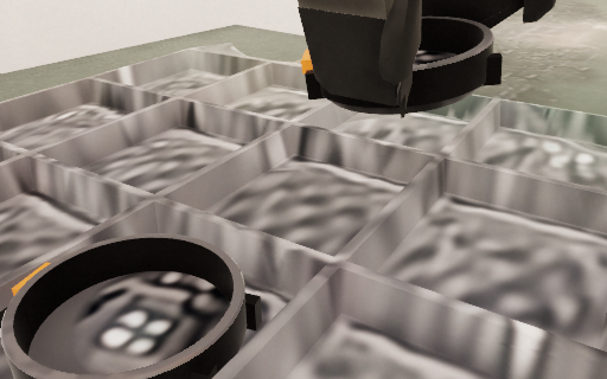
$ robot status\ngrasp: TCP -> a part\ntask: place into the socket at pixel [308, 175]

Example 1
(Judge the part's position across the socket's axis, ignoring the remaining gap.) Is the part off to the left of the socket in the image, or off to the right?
It's off to the right.
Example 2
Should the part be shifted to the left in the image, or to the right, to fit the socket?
It should be shifted to the left.
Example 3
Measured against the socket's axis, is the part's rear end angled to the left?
Yes
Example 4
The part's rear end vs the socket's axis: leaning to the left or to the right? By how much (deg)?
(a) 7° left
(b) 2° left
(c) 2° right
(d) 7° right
a
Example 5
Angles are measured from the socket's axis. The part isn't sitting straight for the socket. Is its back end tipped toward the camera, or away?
Toward
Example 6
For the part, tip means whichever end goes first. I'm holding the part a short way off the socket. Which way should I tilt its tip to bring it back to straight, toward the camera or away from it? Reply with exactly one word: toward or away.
toward
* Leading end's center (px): (401, 83)
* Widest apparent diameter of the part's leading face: 164 px
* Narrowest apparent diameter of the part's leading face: 58 px
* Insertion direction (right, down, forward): [0.01, 0.89, 0.46]
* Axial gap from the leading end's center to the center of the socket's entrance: 28.4 mm
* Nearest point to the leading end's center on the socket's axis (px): (308, 83)
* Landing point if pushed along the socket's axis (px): (393, 176)
